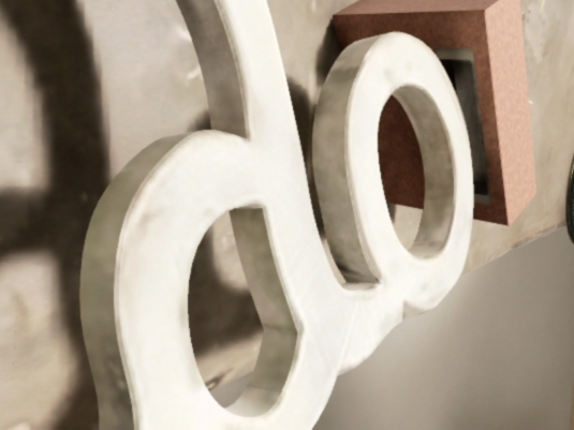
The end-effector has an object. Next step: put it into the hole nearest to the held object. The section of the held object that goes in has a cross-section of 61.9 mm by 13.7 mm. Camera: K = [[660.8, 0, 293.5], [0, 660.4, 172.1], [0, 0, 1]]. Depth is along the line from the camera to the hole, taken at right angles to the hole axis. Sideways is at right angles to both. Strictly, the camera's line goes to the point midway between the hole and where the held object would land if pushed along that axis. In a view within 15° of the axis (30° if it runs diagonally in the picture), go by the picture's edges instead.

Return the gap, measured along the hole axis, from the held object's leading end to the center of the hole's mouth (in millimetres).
6 mm

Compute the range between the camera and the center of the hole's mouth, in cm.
28.8 cm

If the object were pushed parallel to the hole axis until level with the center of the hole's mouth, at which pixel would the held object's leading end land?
(457,115)

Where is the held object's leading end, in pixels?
(450,122)

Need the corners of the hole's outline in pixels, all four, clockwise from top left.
(438,59), (471,59), (488,195), (458,190)

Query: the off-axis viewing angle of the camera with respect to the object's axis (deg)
31 degrees

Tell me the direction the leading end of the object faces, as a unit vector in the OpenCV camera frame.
[0.56, -0.40, 0.72]

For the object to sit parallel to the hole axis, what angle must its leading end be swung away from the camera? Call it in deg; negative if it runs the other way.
-9

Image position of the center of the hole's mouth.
(464,129)

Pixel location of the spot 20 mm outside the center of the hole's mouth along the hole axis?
(440,151)

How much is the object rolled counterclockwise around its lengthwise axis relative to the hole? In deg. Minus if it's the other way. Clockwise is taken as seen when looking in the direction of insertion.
+10

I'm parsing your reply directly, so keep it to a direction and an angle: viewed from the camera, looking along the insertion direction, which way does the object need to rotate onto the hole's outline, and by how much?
clockwise 10°

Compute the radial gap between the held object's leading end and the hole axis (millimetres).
7 mm
